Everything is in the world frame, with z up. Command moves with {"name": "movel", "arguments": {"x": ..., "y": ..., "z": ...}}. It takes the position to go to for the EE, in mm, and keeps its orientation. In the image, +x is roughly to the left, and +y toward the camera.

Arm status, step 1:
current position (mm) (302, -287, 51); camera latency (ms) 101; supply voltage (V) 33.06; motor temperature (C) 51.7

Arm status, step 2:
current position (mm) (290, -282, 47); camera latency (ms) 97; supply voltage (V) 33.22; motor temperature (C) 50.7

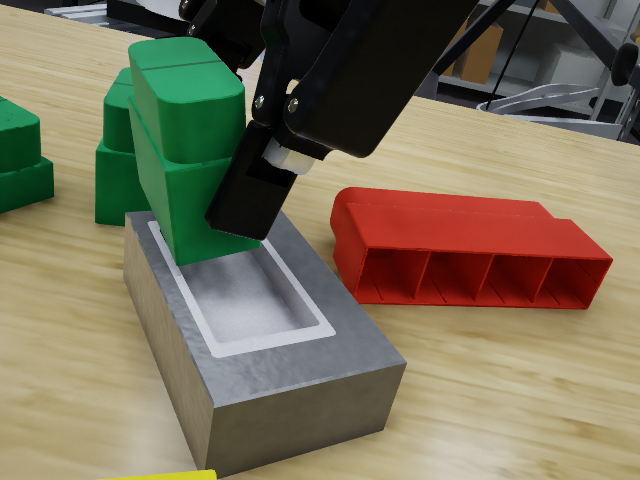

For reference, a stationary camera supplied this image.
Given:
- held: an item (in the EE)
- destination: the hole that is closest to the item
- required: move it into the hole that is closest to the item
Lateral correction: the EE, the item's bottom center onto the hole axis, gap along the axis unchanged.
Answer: {"name": "movel", "arguments": {"x": 275, "y": -251, "z": 47}}
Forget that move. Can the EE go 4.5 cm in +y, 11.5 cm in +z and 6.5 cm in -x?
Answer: {"name": "movel", "arguments": {"x": 225, "y": -237, "z": 162}}
